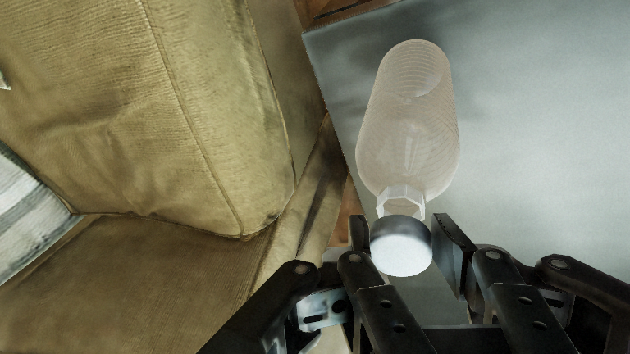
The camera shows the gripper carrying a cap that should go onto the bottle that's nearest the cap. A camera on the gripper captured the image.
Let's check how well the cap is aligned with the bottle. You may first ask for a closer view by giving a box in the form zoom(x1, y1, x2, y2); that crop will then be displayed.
zoom(340, 180, 450, 290)
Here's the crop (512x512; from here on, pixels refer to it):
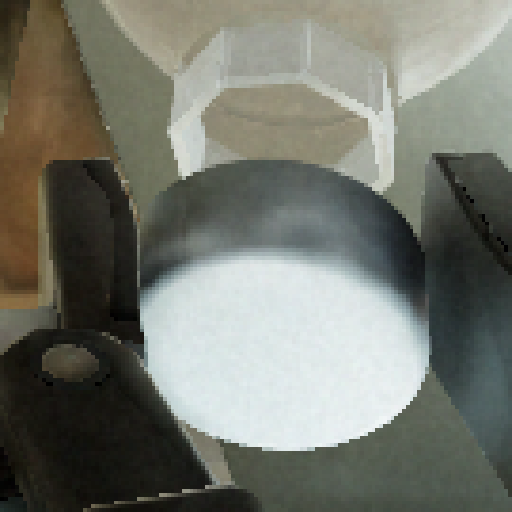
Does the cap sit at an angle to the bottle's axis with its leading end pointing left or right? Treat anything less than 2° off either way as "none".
none
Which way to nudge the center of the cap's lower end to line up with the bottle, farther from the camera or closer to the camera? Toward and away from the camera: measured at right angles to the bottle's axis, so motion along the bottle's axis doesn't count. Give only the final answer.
Closer
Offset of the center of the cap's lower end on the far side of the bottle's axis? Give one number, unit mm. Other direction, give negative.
2.8
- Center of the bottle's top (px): (280, 155)
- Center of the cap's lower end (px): (274, 263)
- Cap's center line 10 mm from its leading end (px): (270, 336)
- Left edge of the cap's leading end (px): (130, 248)
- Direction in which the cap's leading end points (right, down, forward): [0.22, -0.59, 0.78]
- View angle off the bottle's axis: 43°
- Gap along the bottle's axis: 13.4 mm
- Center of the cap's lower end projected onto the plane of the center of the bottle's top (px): (280, 174)
